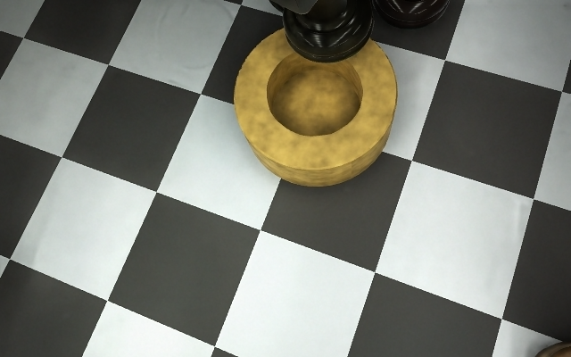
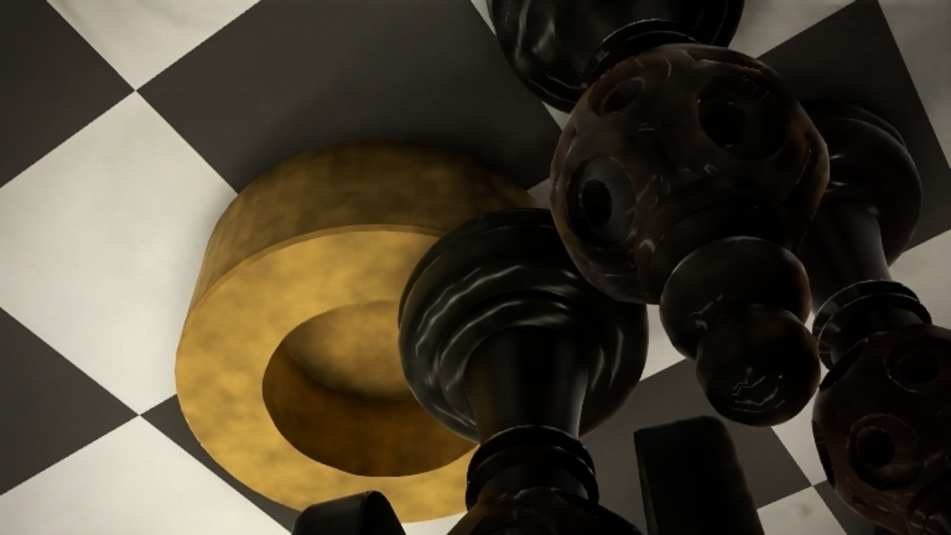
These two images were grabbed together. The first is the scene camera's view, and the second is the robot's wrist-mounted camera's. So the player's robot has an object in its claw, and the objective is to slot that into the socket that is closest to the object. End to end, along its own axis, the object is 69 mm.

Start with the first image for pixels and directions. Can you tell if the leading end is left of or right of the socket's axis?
Right
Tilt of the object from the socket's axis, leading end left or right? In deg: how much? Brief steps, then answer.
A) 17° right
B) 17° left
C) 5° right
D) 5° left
Leading end at (329, 25)
10 mm back along its center line: (325, 5)
If it were straight, that would be at (328, 6)
The difference has a component of 2.8 px left
At about 3.32 px/mm, that's 2.8 / 3.32 = 0.8 mm
Its back end leans asin(0.8 / 10) = 5° that way, so its leading end points right
Final answer: C
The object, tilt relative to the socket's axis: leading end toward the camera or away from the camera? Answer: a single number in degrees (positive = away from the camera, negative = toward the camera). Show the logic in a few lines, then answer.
If it were straight, the object would be seen about 33° from end-on
It's seen about 36° from end-on
Its back end leans 36 - 33 = 3° away from the camera, so its leading end points toward the camera
Final answer: -3
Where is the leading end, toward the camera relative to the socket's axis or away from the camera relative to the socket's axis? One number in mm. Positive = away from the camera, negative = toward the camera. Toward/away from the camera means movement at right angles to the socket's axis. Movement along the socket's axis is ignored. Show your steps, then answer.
The first image: leading end at (329, 25), socket at (314, 91)
The second image: leading end at (523, 313), socket at (384, 395)
Let g be the gap along the axis, d the offset away from the first image's camera, and s the offset to the right in the first image
s ≈ 6.5 mm
In the first image it looks 19.8 mm out along the axis: 0.45 g + 0.89 d - 0.04 s = 19.8
In the second image it looks -9.9 mm out along the axis: 0.7 g - 0.63 d + 0.33 s = -9.9
Solving: g = 2.1 mm, d = 21.5 mm
Final answer: 21.5
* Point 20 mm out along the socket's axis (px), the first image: (310, 58)
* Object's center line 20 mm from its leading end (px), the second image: (531, 429)
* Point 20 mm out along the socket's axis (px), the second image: (379, 525)
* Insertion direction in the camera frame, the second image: [-0.05, -0.61, 0.79]
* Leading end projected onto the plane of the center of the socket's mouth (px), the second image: (521, 301)
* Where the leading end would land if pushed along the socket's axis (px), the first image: (329, 29)
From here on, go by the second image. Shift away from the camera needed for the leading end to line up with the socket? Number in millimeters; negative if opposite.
14.4
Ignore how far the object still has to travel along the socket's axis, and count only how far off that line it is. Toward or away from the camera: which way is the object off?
Toward the camera
